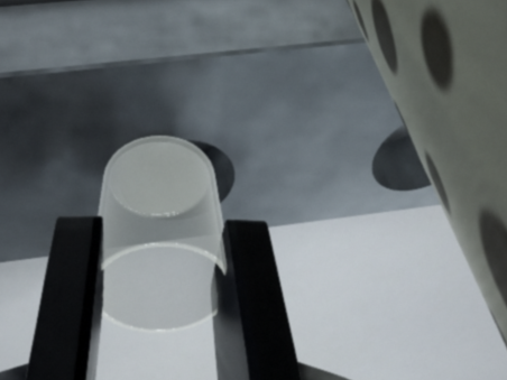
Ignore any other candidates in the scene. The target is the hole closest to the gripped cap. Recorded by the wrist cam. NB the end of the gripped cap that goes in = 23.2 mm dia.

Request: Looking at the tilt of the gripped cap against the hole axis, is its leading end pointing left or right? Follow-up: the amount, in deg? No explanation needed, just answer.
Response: right, 4 degrees

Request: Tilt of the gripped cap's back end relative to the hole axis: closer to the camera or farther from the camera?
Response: closer

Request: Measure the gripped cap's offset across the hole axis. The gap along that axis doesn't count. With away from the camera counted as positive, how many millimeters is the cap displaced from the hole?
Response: -4.4 mm

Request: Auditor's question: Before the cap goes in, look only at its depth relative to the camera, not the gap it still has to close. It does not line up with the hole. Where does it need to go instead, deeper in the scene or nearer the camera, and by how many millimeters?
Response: Deeper in the scene, 4.4 mm
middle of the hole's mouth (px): (178,183)
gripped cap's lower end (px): (159,177)
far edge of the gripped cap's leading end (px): (165,216)
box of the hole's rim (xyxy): [120, 140, 234, 220]
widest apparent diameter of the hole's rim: 115 px
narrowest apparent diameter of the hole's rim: 79 px
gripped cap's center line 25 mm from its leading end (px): (161,273)
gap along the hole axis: 2.0 mm
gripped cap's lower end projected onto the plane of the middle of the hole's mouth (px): (158,171)
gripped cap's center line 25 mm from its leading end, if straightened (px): (172,280)
